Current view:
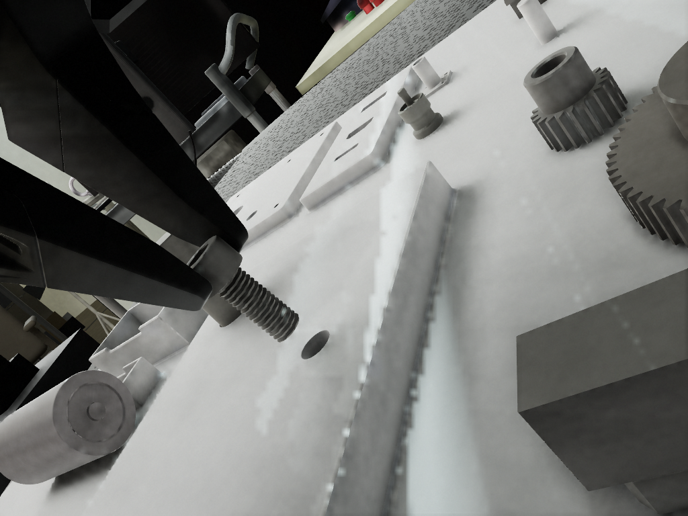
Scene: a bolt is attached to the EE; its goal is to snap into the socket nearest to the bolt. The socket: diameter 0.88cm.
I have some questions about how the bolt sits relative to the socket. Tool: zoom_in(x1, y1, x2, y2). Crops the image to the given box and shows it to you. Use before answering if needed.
zoom_in(230, 230, 400, 400)
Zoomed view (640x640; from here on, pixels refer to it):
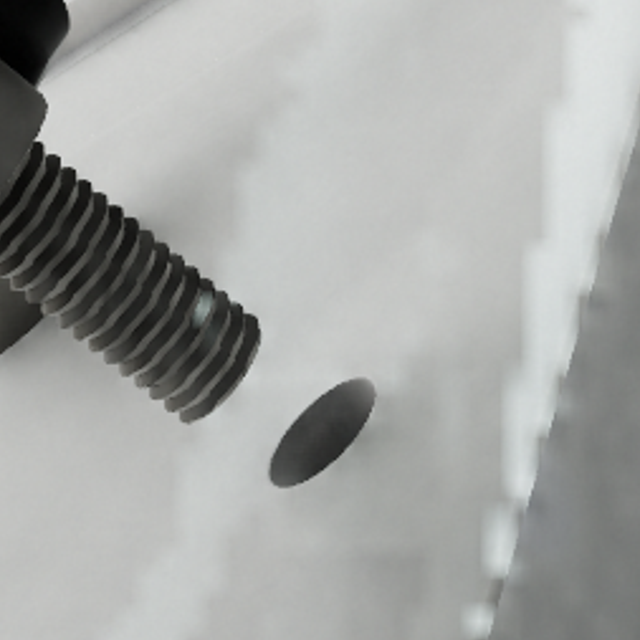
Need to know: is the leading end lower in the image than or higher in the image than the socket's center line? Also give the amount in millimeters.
Lower, 1.7 mm
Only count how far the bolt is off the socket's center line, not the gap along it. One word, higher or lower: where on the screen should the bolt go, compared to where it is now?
higher
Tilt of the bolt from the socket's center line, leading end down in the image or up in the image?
Up
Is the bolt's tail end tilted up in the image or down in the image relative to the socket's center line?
Down
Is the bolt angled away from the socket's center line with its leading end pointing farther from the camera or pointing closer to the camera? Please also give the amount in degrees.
Closer, 1°
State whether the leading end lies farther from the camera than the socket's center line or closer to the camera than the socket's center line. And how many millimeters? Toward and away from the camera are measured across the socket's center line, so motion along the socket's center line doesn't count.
Farther, 1.4 mm
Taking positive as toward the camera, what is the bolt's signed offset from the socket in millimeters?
-1.4 mm
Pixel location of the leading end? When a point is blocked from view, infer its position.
(223, 372)
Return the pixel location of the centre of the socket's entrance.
(321, 430)
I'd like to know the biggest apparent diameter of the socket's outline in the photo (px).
138 px
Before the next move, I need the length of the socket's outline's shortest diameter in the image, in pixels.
55 px
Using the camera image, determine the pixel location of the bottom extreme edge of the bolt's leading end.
(182, 423)
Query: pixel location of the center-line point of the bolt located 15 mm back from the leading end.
(46, 231)
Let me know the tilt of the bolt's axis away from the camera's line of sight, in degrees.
70°
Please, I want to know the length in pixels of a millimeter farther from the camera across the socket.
6.2
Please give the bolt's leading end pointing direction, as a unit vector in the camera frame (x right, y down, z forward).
[0.71, 0.63, 0.33]
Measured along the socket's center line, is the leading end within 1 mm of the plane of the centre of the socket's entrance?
No
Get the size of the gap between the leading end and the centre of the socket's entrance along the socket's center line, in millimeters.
7.2 mm
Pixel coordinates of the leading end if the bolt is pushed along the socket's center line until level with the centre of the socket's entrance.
(296, 443)
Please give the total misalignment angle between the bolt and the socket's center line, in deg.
5°
